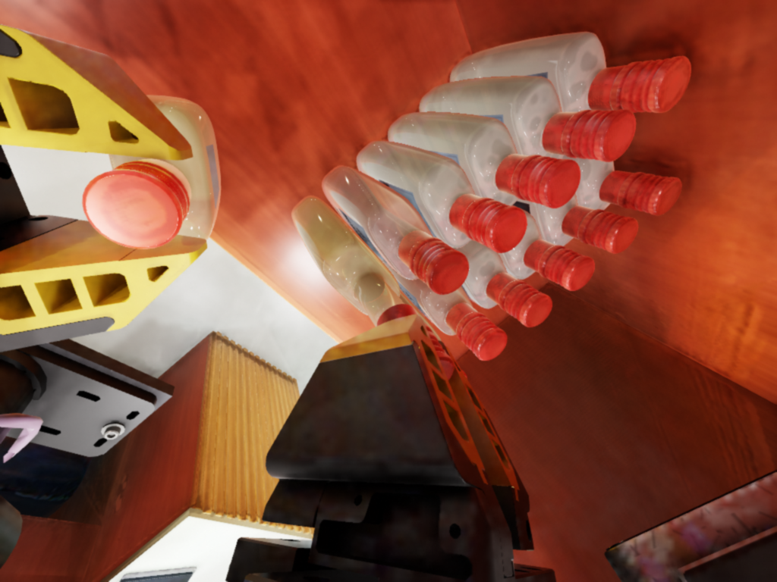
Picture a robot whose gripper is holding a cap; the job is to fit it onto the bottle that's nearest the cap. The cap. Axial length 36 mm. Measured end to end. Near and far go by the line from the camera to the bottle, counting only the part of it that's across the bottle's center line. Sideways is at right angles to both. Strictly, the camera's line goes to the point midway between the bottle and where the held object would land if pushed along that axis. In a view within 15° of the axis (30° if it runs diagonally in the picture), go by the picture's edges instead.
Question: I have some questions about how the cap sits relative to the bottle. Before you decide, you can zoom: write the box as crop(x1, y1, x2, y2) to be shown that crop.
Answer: crop(340, 270, 440, 370)
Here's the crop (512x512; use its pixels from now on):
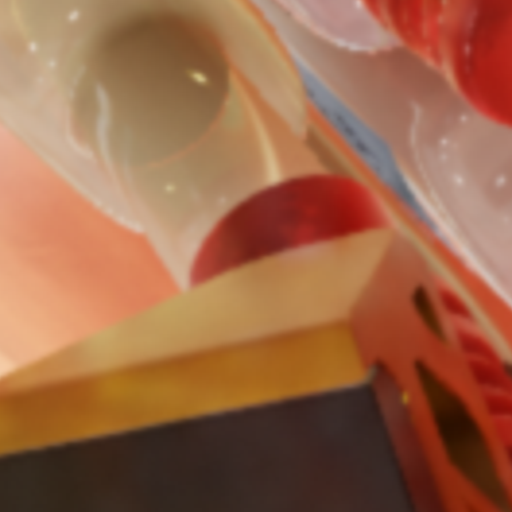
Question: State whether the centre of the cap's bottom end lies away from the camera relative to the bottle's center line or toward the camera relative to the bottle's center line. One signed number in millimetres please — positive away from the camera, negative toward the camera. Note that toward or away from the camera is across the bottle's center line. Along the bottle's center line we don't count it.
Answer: 0.7
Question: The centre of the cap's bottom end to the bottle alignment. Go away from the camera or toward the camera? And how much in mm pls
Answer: Toward, 0.7 mm
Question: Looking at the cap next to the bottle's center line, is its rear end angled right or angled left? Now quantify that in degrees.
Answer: Left, 5°
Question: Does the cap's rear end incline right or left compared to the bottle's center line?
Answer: Left
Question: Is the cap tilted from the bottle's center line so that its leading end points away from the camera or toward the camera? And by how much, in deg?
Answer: Toward, 5°
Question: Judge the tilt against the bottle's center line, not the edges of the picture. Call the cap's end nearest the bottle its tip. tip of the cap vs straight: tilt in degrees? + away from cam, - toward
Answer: -5°
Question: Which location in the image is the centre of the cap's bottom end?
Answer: (289, 258)
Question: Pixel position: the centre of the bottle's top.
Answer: (261, 238)
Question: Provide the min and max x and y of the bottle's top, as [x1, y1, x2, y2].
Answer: [172, 155, 346, 317]
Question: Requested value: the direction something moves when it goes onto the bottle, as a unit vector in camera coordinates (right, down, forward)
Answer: [-0.39, -0.46, 0.80]
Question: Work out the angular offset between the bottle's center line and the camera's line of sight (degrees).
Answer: 41°
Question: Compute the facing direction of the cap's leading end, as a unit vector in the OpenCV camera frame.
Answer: [-0.35, -0.56, 0.75]
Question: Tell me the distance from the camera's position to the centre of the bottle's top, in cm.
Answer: 15.3 cm
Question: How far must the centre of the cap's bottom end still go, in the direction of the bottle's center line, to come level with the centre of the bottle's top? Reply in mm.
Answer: 4.0 mm
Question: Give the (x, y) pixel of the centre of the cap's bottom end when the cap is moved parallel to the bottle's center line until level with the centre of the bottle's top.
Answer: (272, 236)
